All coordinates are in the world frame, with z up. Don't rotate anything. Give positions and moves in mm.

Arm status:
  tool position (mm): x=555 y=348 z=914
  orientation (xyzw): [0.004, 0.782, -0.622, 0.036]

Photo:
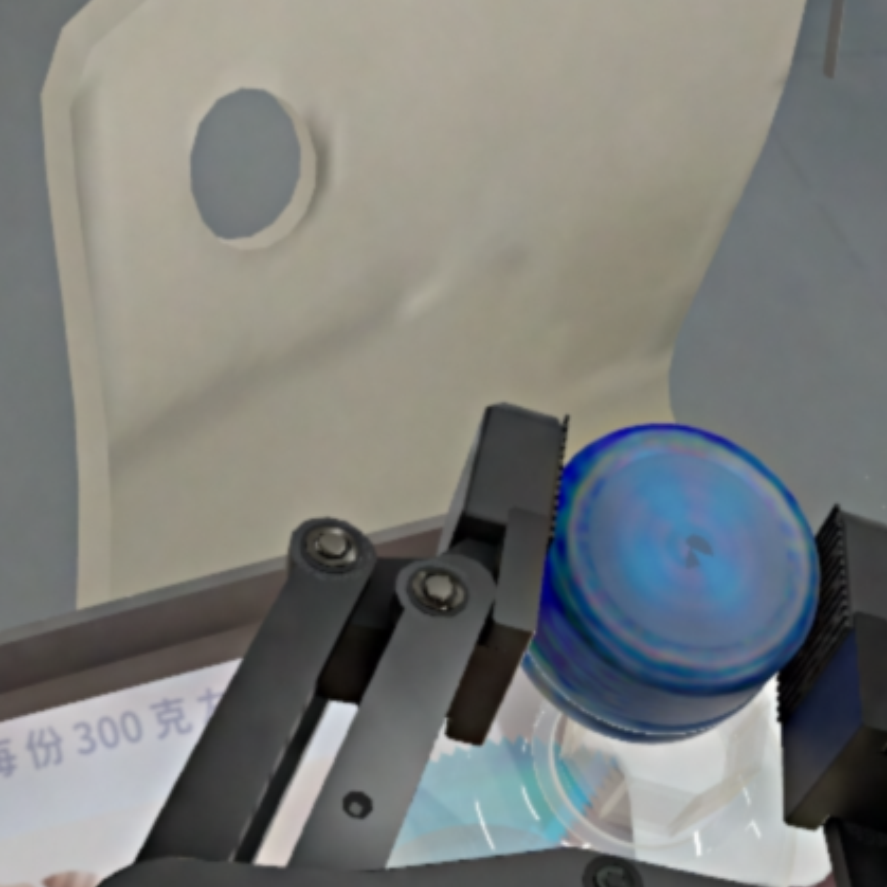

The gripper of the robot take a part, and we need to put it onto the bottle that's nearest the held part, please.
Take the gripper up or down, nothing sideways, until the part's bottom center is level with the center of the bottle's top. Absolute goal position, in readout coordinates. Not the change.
x=555 y=348 z=889
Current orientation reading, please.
[0.004, 0.782, -0.622, 0.036]
